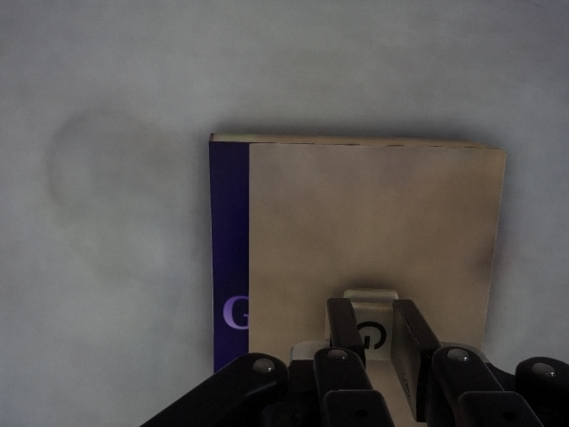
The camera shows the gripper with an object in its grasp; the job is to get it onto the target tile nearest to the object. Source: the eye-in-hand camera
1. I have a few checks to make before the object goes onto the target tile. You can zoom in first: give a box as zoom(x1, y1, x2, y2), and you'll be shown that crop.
zoom(280, 240, 430, 390)
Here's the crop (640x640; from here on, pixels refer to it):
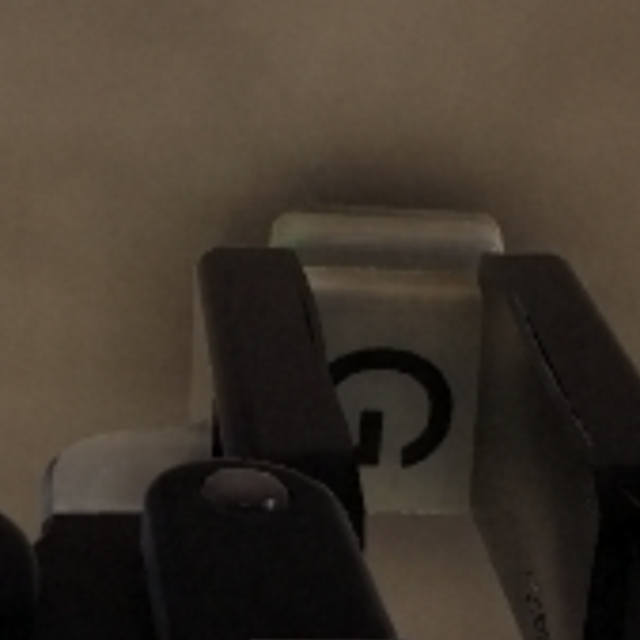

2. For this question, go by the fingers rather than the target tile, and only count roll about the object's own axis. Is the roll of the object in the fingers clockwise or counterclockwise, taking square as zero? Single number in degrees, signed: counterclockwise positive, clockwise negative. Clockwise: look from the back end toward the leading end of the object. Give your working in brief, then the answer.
Across its leading end, its midline runs from [244, 372] to [481, 379]
Square in the fingers, that would run from [244, 375] to [481, 377]
So it's rolled about 1° clockwise
So: -1

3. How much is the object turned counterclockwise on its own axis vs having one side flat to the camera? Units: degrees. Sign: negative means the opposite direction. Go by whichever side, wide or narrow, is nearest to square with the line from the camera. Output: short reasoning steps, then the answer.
Across its leading end, its midline runs from [244, 372] to [481, 379]
Square to the camera, that would run from [249, 409] to [478, 342]
So it's rolled about 20° clockwise
So: -20

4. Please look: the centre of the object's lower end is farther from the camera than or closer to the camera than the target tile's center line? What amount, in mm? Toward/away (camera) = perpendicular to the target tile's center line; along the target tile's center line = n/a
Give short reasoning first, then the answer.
Leading end at [363, 376], target tile at [383, 345]
Gap along the axis ≈ 7.9 mm
Pushed straight on, it lands at [354, 332]
Its miss has a component of 17.9 px closer to the camera
Scale that way ≈ 10.91 px/mm
Offset = 17.9 / 10.91 = 1.6 mm
So: closer, 1.6 mm

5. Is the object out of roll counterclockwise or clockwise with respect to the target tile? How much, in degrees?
0°

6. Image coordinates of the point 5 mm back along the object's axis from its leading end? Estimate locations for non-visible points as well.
[372, 406]

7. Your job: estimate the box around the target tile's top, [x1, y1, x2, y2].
[261, 232, 508, 455]

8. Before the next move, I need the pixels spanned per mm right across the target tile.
11.9

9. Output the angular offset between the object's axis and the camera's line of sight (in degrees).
29°

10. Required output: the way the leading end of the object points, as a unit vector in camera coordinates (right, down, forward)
[0.00, -0.26, 0.97]
